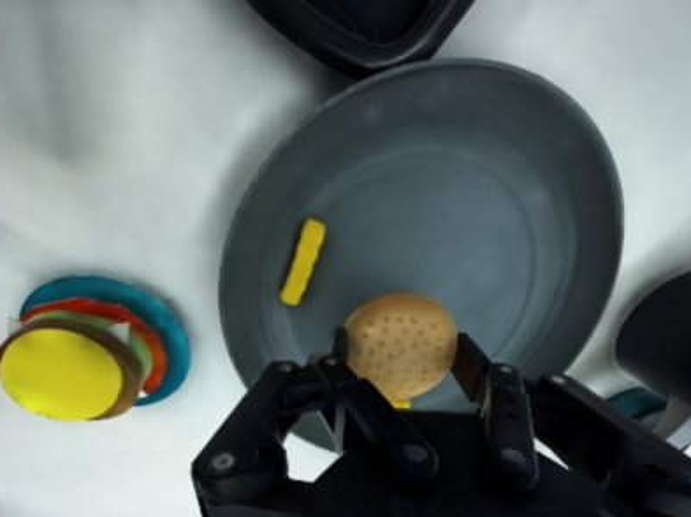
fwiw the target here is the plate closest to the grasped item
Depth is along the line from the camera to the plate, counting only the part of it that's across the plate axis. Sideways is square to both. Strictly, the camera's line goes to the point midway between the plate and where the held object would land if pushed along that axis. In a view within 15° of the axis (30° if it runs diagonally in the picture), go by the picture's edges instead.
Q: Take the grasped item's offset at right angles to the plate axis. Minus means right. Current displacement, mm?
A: 23.5 mm
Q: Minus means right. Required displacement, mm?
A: -23.5 mm
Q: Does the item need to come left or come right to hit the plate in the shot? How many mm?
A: Right, 23.5 mm
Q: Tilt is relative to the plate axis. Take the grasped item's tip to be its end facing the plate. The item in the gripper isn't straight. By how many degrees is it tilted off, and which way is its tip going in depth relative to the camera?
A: 5°, tip away from the camera
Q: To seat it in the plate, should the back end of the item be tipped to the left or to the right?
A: right
